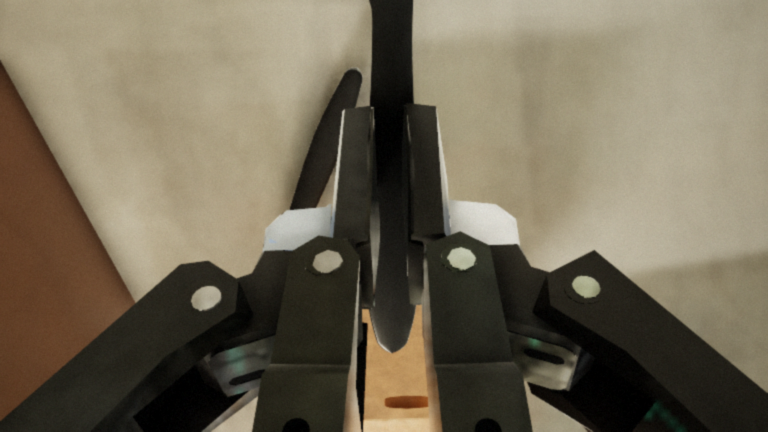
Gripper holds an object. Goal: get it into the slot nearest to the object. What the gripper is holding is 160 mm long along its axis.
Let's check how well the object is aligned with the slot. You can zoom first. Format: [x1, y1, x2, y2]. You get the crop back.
[230, 152, 510, 432]
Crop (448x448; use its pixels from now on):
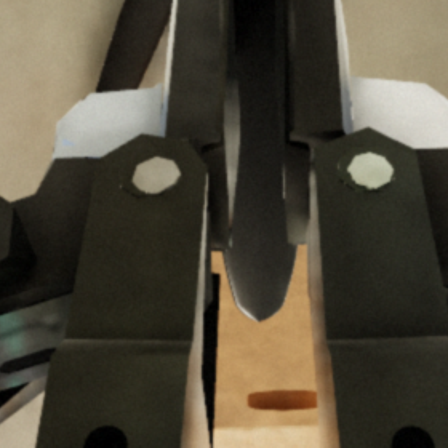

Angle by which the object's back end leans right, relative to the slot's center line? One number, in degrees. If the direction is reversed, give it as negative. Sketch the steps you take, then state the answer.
Leading end at (259, 316)
50 mm back along its center line: (256, 67)
If it were straight, that would be at (249, 67)
The difference has a component of 6.7 px right
At about 6.88 px/mm, that's 6.7 / 6.88 = 1.0 mm
Its back end leans asin(1.0 / 50) = 1° that way, so its leading end points left
Answer: 1

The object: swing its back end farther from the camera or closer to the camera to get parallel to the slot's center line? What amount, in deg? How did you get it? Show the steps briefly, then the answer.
Leading end at (259, 316)
50 mm back along its center line: (256, 67)
If it were straight, that would be at (249, 67)
The difference has a component of 0.1 px closer to the camera
At about 3.56 px/mm, that's 0.1 / 3.56 = 0.0 mm
Its back end leans asin(0.0 / 50) = 0° that way
Answer: 0 degrees

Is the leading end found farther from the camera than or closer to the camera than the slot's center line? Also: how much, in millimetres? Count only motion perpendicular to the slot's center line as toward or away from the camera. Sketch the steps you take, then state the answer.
Leading end at (259, 316), slot at (285, 400)
Gap along the axis ≈ 30.5 mm
Pushed straight in, it lands at (264, 434)
Its miss has a component of 33.7 px closer to the camera
Scale that way ≈ 4.19 px/mm
Offset = 33.7 / 4.19 = 8.0 mm
Answer: 8.0 mm closer

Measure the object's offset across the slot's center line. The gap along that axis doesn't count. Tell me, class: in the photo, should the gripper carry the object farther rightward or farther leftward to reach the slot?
It should carry it farther rightward.

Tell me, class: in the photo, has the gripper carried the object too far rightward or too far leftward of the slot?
It has carried it too far leftward.

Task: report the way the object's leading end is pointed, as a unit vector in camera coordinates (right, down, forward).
[0.02, 0.84, 0.55]
